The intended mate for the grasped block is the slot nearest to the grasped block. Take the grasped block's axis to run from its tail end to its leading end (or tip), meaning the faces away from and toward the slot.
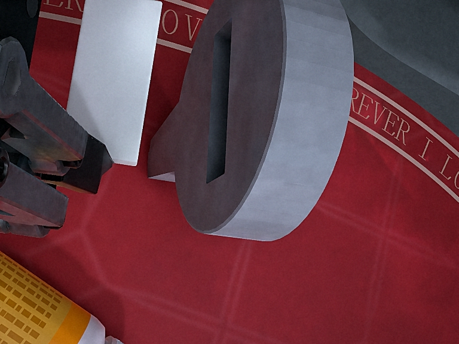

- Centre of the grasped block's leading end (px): (149, 84)
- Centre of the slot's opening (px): (219, 100)
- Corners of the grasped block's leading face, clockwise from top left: (162, 1), (137, 163), (136, 166), (160, 13)
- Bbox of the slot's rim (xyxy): [206, 16, 232, 184]
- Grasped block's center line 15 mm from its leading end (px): (100, 76)
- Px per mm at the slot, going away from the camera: 1.1
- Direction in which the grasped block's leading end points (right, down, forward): [0.98, 0.16, 0.14]
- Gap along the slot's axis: 25.0 mm
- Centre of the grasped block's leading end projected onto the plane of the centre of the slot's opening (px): (223, 100)
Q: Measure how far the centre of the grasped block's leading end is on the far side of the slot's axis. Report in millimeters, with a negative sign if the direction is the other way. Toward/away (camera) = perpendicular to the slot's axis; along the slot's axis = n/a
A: -4.2
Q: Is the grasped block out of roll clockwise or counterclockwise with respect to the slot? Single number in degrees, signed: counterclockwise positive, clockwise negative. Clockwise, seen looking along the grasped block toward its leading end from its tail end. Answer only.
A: -11
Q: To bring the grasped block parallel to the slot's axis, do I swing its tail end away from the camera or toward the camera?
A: Toward
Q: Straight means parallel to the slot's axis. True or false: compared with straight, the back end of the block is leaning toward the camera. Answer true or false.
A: false
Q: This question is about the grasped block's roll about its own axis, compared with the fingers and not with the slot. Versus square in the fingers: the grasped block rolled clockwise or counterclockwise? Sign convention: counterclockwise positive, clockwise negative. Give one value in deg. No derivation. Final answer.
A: 0
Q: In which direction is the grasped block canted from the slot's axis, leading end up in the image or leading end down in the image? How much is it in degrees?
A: 2° up
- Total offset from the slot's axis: 4.2 mm
